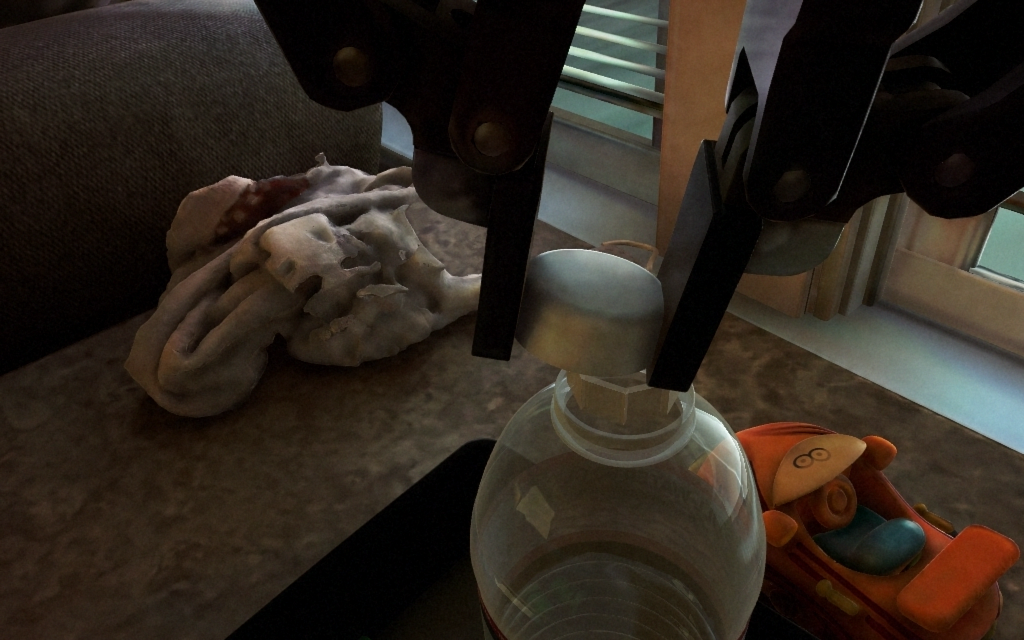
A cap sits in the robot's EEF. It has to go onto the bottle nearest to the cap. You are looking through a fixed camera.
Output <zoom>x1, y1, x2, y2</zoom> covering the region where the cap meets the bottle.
<zoom>480, 210, 790, 520</zoom>
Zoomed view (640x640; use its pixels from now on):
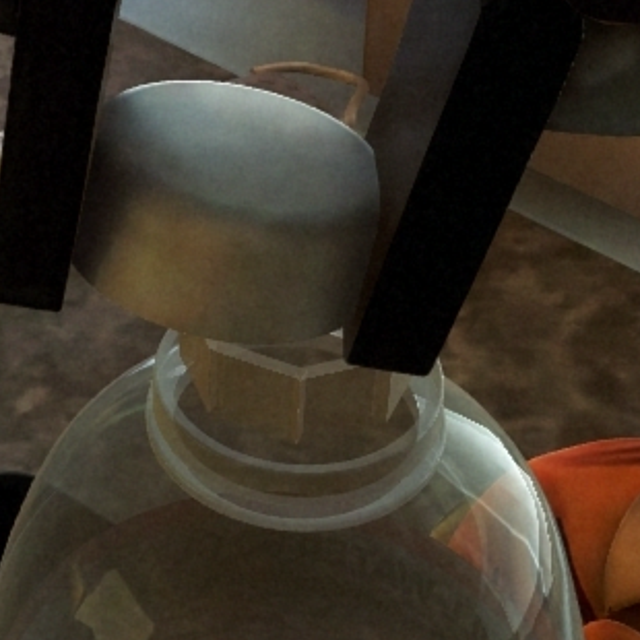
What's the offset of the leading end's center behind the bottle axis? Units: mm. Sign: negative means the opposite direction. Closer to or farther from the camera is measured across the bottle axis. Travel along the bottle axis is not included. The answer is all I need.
-2
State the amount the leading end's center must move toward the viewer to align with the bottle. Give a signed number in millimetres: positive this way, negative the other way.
-2
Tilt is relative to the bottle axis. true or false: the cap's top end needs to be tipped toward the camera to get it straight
true
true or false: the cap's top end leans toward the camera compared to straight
false
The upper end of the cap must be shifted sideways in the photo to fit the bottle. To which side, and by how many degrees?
Left, 10.2°
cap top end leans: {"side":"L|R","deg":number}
{"side":"R","deg":10.2}
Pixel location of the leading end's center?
x=214, y=255
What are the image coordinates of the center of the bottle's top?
x=302, y=295
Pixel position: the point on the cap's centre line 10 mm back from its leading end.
x=238, y=153
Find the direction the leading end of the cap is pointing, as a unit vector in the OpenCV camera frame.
[-0.15, 0.85, 0.50]
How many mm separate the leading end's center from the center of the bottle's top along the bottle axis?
6 mm
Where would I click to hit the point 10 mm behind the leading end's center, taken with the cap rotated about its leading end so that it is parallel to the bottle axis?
x=216, y=160
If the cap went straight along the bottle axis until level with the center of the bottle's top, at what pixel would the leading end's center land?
x=213, y=307
